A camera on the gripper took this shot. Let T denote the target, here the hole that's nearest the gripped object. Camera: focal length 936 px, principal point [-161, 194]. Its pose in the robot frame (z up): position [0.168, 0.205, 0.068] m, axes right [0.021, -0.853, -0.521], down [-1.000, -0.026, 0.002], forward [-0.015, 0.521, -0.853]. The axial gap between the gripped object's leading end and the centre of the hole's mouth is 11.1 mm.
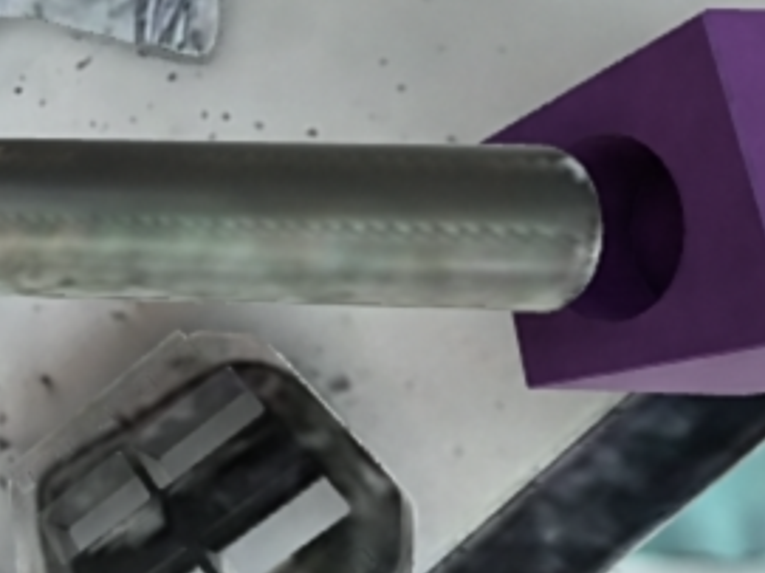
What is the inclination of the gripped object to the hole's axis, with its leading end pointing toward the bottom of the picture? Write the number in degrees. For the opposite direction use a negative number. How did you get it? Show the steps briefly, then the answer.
Leading end at [542, 228]
50 mm back along its center line: [233, 222]
If it were straight, that would be at [238, 221]
The difference has a component of 0.4 px toward the bottom of the picture
At about 5.91 px/mm, that's 0.4 / 5.91 = 0.1 mm
Its rear end leans asin(0.1 / 50) = 0° that way
So: 0
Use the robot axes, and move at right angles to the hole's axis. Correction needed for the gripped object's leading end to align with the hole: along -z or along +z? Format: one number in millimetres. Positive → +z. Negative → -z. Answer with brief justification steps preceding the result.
Move toward the bottom of the picture ≈ -0.4 mm, along [-1.00, -0.02, 0.03]
Move to the far side ≈ 1.8 mm, along [-0.03, 0.50, -0.87]
z: -0.4 × 0.03 + 1.8 × -0.87 = -1.6 mm
So: -1.6
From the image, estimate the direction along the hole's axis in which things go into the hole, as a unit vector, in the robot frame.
[0.00, -0.87, -0.50]
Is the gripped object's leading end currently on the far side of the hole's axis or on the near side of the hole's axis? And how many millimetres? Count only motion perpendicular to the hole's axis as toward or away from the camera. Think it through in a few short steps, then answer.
Leading end at [542, 228], hole at [601, 227]
Gap along the axis ≈ 11.1 mm
Pushed straight in, it lands at [610, 229]
Its miss has a component of 8.7 px to the near side
Scale that way ≈ 4.74 px/mm
Offset = 8.7 / 4.74 = 1.8 mm
So: 1.8 mm to the near side
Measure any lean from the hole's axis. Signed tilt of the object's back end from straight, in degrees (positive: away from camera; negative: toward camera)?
+2°
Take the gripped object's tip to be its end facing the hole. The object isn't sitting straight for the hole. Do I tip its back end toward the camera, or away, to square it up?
Toward
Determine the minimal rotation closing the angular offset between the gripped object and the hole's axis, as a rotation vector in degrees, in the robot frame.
[2, 0, 0]
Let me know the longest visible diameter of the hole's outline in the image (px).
190
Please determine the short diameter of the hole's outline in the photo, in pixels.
149
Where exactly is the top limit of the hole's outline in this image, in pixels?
[602, 132]
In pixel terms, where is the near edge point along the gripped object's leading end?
[603, 229]
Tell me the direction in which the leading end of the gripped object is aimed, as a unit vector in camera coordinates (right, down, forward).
[1.00, 0.02, -0.07]
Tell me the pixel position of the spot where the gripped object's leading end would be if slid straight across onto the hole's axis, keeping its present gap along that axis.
[534, 226]
